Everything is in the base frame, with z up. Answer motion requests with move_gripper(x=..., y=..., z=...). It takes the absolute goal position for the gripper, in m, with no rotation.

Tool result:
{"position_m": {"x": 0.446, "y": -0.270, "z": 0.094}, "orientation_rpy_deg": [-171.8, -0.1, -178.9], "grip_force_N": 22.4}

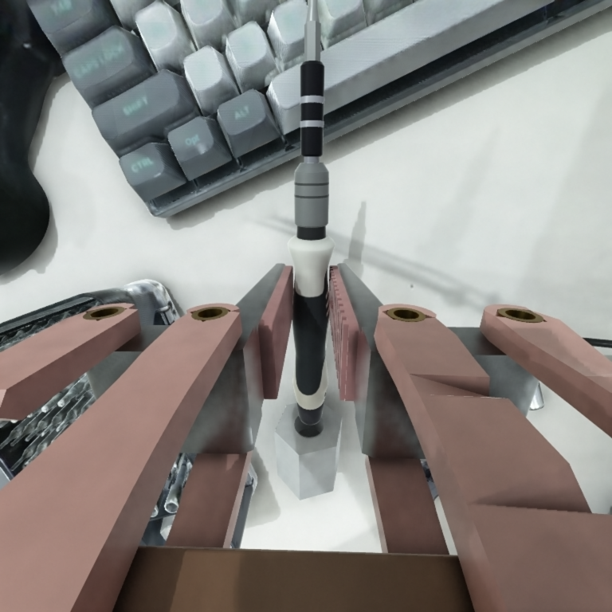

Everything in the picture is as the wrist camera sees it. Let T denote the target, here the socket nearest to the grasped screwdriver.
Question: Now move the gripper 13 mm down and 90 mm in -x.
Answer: move_gripper(x=0.356, y=-0.270, z=0.081)
